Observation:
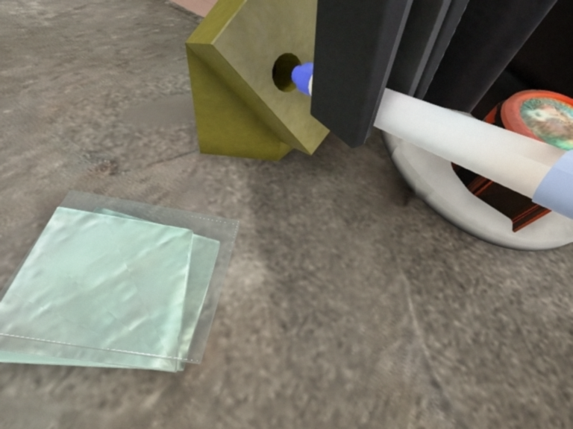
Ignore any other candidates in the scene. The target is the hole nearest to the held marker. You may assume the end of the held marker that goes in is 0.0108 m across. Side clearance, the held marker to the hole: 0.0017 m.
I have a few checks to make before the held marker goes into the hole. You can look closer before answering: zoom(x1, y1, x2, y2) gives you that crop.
zoom(230, 20, 330, 120)
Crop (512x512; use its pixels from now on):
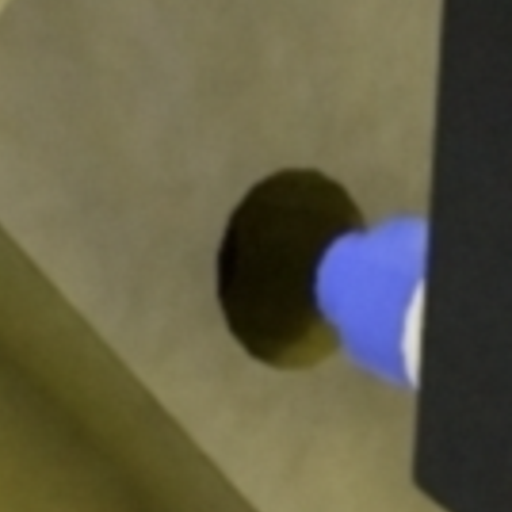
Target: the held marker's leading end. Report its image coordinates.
[351, 279]
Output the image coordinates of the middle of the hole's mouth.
[296, 271]
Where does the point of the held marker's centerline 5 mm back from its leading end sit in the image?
[393, 296]
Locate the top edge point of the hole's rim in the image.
[310, 167]
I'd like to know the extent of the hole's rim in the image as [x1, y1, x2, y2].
[217, 168, 371, 370]
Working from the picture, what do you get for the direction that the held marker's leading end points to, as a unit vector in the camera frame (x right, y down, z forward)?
[-0.57, -0.52, 0.63]
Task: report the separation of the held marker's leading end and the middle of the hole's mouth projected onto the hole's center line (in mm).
7.4 mm
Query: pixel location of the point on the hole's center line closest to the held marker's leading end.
[351, 280]
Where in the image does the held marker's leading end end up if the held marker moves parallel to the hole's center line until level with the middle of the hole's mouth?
[296, 270]
